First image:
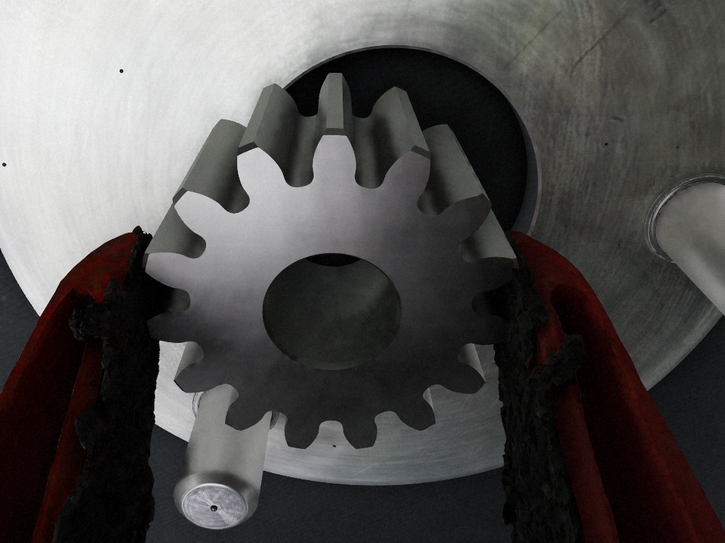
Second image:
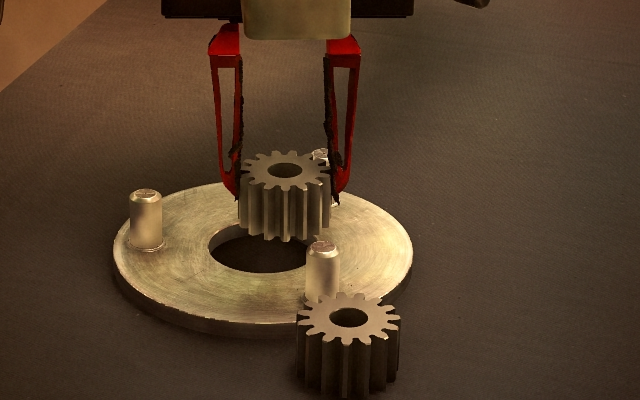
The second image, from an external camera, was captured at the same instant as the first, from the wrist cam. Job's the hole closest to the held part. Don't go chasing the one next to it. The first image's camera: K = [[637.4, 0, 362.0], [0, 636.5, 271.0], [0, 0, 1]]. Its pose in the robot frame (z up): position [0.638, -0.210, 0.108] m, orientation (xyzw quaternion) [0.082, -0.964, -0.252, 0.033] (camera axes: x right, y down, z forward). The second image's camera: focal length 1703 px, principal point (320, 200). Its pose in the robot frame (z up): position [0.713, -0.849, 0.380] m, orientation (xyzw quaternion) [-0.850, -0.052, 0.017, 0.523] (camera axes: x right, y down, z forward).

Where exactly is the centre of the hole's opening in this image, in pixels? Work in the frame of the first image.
(389, 203)
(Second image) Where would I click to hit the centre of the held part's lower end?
(284, 220)
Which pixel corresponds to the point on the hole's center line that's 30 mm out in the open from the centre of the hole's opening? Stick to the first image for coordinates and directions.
(403, 295)
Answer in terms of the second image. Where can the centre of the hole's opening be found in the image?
(263, 245)
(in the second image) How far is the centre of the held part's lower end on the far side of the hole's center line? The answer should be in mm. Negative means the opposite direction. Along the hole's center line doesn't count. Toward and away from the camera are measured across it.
-3.4
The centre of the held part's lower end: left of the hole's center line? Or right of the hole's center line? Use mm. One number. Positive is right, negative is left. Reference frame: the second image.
9.4
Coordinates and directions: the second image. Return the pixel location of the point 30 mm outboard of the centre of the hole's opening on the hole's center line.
(264, 187)
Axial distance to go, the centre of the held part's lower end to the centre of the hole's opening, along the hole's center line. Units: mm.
15.1 mm
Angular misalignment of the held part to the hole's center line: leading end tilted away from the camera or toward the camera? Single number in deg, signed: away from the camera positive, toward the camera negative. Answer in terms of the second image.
0
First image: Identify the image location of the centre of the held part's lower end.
(333, 220)
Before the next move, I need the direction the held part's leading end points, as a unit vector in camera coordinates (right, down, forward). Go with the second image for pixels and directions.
[-0.01, 0.89, 0.45]
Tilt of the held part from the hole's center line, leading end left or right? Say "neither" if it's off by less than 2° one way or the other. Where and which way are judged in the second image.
neither
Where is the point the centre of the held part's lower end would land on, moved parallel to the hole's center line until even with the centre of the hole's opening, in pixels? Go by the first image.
(335, 182)
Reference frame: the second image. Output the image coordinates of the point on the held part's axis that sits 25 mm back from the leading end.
(284, 170)
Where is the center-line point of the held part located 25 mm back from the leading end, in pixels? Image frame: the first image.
(332, 313)
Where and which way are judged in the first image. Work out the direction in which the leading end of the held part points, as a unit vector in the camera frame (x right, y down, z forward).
[-0.03, -0.49, 0.87]
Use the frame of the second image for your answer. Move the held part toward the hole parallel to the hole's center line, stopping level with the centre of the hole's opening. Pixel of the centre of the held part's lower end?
(284, 249)
